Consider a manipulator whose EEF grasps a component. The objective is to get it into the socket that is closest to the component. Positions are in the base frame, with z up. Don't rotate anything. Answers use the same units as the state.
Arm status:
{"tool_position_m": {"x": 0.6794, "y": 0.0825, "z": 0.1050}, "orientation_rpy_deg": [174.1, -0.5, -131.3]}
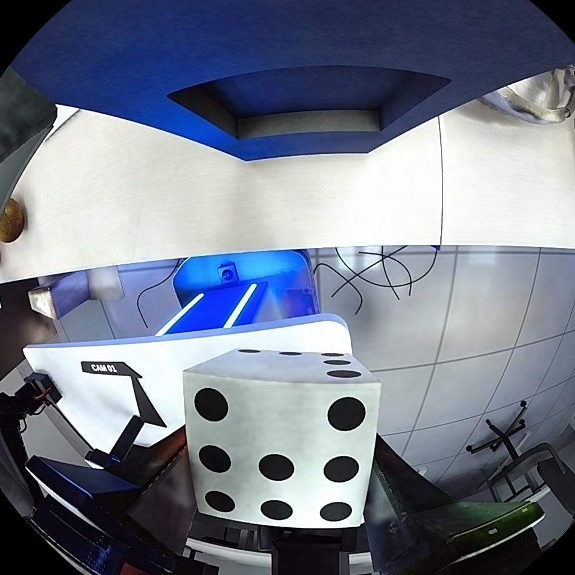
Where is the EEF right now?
{"x": 0.6794, "y": 0.0825, "z": 0.1050}
